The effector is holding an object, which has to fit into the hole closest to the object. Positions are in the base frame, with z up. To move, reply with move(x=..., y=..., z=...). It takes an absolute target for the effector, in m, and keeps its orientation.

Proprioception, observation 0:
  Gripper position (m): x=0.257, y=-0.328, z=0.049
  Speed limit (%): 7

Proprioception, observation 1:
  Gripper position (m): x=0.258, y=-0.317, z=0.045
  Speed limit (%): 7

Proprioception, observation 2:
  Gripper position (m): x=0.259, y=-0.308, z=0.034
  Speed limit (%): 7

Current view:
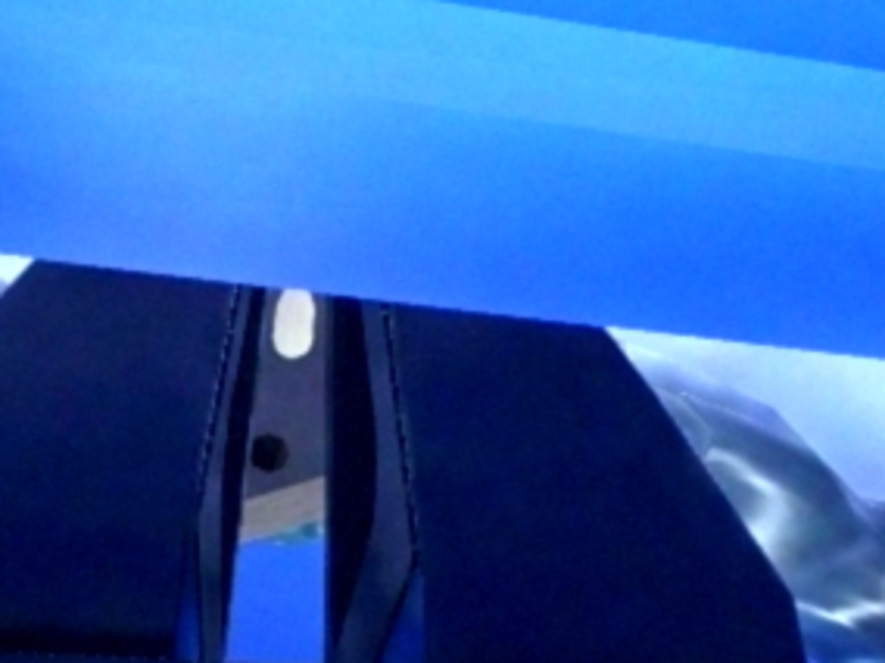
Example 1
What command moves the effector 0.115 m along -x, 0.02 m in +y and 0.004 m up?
move(x=0.144, y=-0.288, z=0.038)
